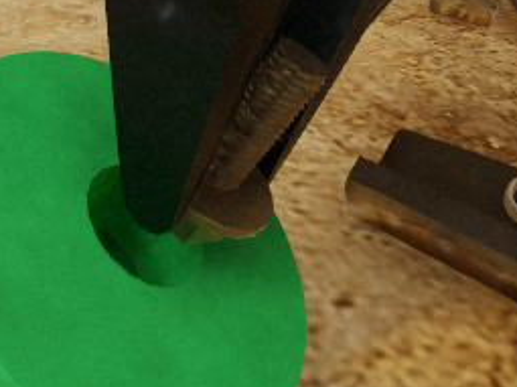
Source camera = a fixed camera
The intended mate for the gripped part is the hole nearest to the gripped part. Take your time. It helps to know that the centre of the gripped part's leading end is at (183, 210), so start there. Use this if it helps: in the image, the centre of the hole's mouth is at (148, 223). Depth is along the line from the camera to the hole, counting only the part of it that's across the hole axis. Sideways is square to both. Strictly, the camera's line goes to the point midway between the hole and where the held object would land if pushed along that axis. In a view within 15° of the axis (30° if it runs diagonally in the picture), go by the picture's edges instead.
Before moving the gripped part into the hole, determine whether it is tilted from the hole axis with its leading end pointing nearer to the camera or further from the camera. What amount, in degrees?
1 degree further
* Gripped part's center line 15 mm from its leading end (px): (244, 133)
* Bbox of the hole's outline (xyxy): [87, 165, 203, 287]
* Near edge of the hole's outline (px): (109, 255)
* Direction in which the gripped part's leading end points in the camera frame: [-0.48, 0.65, 0.59]
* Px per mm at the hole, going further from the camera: 4.4
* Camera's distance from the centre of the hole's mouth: 8.3 cm

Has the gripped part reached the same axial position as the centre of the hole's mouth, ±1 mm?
No
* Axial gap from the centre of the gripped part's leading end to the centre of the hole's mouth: 0.66 cm
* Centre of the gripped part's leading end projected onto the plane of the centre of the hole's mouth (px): (155, 233)
